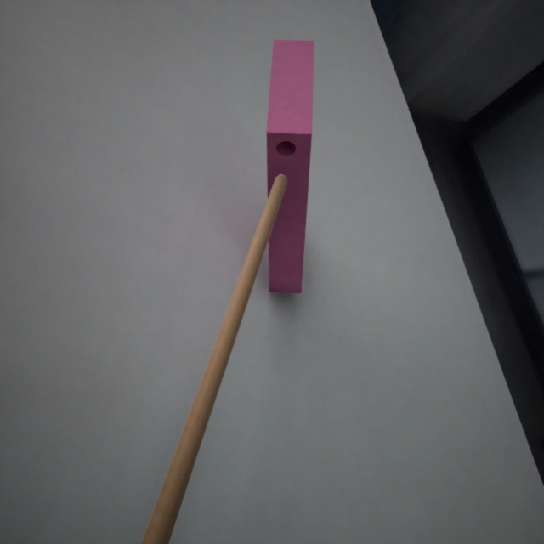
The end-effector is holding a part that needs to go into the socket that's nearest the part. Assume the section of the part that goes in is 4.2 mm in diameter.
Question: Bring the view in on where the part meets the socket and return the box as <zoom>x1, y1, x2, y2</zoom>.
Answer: <zoom>190, 110, 330, 250</zoom>
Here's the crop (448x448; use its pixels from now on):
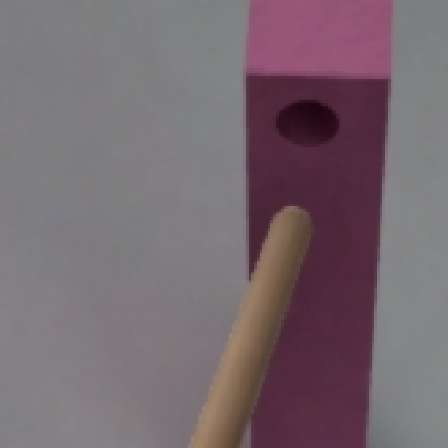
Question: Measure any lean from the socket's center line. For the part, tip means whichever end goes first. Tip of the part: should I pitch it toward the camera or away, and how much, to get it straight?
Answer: Away, 3.8°
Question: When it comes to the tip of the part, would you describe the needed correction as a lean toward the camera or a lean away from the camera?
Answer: Away
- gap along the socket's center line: 6.7 mm
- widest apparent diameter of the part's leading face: 40 px
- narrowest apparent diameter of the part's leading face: 24 px
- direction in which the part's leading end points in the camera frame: [0.27, -0.84, 0.48]
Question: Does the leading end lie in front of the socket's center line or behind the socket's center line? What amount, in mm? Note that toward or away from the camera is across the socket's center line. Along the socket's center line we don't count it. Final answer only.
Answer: behind, 5.0 mm
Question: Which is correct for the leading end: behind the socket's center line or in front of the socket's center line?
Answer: behind
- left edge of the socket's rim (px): (275, 122)
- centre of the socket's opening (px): (307, 123)
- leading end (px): (297, 212)
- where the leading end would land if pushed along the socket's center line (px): (300, 160)
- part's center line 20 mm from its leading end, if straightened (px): (287, 382)
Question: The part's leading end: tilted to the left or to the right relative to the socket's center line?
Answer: right
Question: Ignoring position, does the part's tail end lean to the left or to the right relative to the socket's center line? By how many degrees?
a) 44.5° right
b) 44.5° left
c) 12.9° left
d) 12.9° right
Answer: c
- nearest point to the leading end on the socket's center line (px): (304, 176)
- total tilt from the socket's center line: 13.4°
